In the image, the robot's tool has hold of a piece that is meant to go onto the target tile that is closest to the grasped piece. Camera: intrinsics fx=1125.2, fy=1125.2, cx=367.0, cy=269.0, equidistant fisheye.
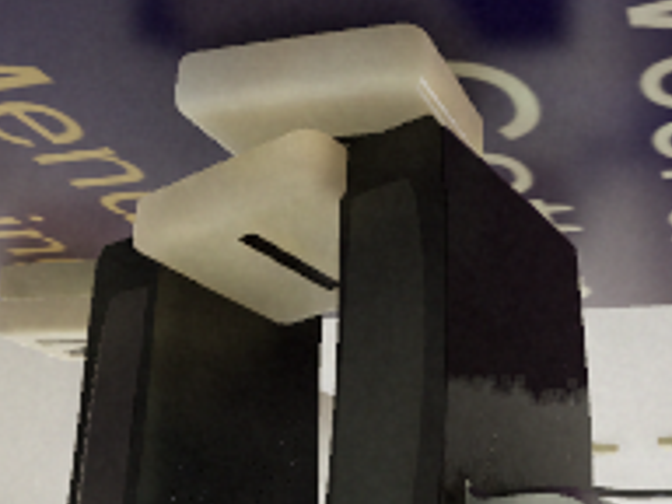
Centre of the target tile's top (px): (335, 142)
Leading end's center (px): (296, 214)
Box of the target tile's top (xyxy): [163, 75, 489, 194]
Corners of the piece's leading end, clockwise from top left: (128, 200), (311, 120), (462, 228), (284, 286)
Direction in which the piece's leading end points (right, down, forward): [0.02, -0.89, 0.45]
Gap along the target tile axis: 4.0 mm
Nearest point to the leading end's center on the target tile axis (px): (333, 191)
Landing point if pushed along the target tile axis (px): (299, 168)
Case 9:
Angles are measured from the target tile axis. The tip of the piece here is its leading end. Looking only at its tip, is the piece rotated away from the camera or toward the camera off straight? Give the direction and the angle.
Away from the camera, 11°
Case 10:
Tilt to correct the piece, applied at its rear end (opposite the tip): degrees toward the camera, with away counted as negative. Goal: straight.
-11°
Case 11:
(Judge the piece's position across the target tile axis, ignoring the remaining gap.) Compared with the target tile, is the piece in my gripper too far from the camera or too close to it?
It's too far from the camera.
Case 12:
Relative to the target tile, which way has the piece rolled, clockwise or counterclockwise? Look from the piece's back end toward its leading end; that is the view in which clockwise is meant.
Counterclockwise
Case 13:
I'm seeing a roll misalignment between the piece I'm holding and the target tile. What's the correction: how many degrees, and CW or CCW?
18° CW
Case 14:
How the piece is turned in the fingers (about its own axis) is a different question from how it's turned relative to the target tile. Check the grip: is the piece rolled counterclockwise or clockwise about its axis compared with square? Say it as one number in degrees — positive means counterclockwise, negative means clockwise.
1
